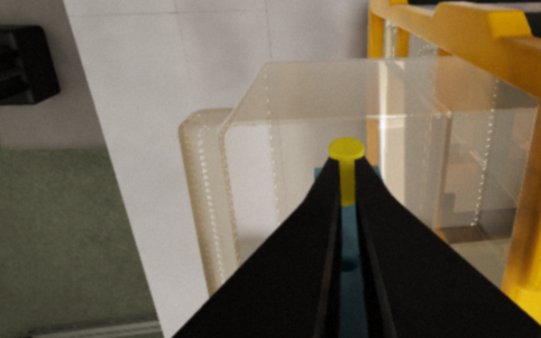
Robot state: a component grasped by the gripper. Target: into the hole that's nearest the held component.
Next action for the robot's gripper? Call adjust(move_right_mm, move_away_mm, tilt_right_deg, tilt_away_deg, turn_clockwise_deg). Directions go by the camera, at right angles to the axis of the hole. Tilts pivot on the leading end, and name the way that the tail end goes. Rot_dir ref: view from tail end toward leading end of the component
adjust(0.0, -0.5, 1, 8, 0)
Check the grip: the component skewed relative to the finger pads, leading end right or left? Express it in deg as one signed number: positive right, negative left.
-2
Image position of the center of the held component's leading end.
(346, 202)
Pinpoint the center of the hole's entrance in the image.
(344, 259)
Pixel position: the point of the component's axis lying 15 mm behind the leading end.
(346, 168)
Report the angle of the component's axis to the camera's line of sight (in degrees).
46
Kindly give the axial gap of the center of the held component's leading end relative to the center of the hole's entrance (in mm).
25.6
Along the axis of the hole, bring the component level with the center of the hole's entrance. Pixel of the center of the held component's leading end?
(344, 258)
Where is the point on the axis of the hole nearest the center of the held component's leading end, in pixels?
(346, 203)
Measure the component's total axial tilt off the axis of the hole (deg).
8
